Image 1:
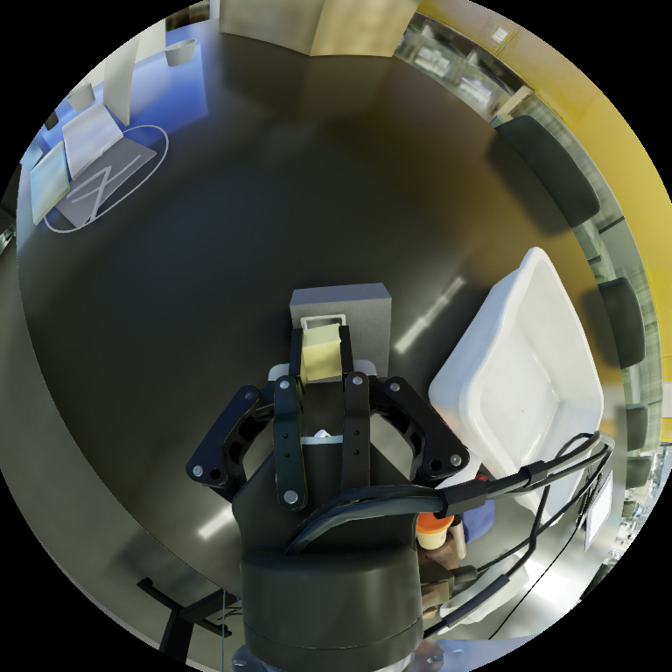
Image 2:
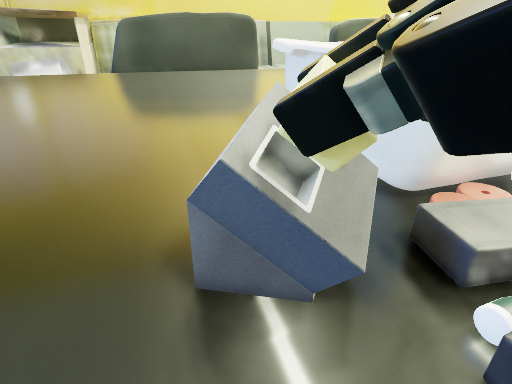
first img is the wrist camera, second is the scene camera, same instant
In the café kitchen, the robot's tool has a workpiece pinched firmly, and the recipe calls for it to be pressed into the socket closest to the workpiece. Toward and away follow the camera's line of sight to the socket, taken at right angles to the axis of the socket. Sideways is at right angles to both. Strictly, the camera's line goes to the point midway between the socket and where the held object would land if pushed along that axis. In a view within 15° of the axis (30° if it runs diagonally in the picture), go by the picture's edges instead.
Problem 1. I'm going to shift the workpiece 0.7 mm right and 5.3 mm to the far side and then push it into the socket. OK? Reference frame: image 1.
No. Twist the workpiece 8.0° clockwise, as seen from its back end. Then make that move, and slide it straight in.
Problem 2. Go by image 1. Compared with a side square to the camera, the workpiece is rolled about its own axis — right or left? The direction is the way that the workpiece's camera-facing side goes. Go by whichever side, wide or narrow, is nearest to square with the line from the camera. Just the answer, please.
Left
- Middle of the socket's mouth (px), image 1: (324, 334)
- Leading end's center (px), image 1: (323, 342)
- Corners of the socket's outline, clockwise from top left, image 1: (303, 320), (342, 317), (344, 348), (308, 350)
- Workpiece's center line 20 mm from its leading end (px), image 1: (323, 360)
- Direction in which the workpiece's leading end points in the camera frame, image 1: [-0.04, -0.54, 0.84]
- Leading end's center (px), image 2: (309, 132)
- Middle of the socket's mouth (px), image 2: (290, 166)
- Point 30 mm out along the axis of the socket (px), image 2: (338, 123)
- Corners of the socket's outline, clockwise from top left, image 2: (275, 129), (320, 167), (306, 206), (254, 165)
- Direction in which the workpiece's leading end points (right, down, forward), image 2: [-0.55, 0.46, 0.70]
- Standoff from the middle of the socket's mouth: 19.5 mm
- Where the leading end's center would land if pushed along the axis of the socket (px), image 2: (281, 159)
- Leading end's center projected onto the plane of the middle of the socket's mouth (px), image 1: (323, 328)
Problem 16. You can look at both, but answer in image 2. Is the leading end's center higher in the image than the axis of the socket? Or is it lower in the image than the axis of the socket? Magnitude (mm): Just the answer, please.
Higher, 5.2 mm
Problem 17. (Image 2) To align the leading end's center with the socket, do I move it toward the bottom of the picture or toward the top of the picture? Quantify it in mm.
Down, 5.2 mm
